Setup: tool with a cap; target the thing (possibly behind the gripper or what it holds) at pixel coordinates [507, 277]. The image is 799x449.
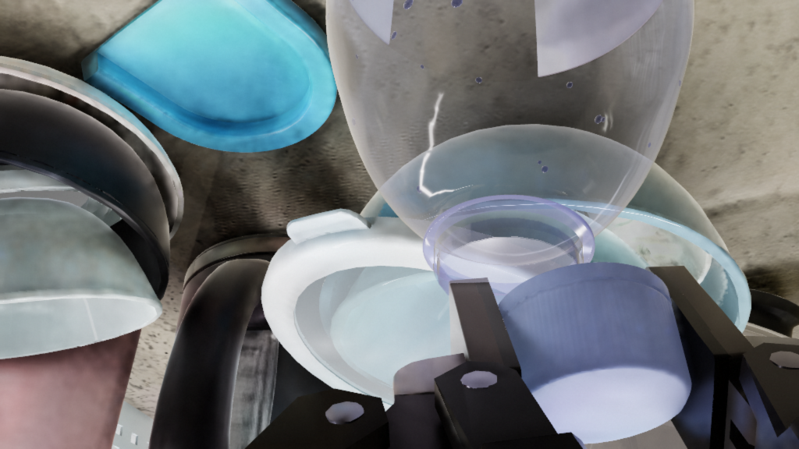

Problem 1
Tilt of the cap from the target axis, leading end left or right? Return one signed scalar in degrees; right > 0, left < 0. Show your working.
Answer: Leading end at x=580, y=310
10 mm back along its center line: x=590, y=362
If it were straight, that would be at x=583, y=362
The difference has a component of 7.3 px right
At about 6.13 px/mm, that's 7.3 / 6.13 = 1.2 mm
Its back end leans asin(1.2 / 10) = 7° that way, so its leading end points left
So: -7

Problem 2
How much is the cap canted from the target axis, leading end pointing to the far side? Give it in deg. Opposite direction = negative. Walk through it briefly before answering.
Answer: If it were straight, the cap would be seen about 60° from end-on
It's seen about 60° from end-on
Its back end leans 60 - 60 = 0°
So: 0

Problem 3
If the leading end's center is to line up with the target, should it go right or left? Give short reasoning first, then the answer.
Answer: Leading end at x=580, y=310, target at x=507, y=277
Gap along the axis ≈ 5.7 mm
Pushed straight on, it lands at x=578, y=282
Its miss has a component of 70.4 px right
Scale that way ≈ 5.75 px/mm
Offset = 70.4 / 5.75 = 12.2 mm
So: Left

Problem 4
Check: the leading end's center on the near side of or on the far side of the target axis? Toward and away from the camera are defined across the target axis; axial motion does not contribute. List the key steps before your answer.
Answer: Leading end at x=580, y=310, target at x=507, y=277
Gap along the axis ≈ 5.7 mm
Pushed straight on, it lands at x=578, y=282
Its miss has a component of 7.2 px to the far side
Scale that way ≈ 3.01 px/mm
Offset = 7.2 / 3.01 = 2.4 mm
So: Far side

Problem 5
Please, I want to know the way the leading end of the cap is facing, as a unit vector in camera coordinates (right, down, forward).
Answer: [-0.06, -0.80, 0.60]

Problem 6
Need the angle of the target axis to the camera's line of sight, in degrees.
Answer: 58

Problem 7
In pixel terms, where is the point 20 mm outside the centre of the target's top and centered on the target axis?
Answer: x=509, y=380
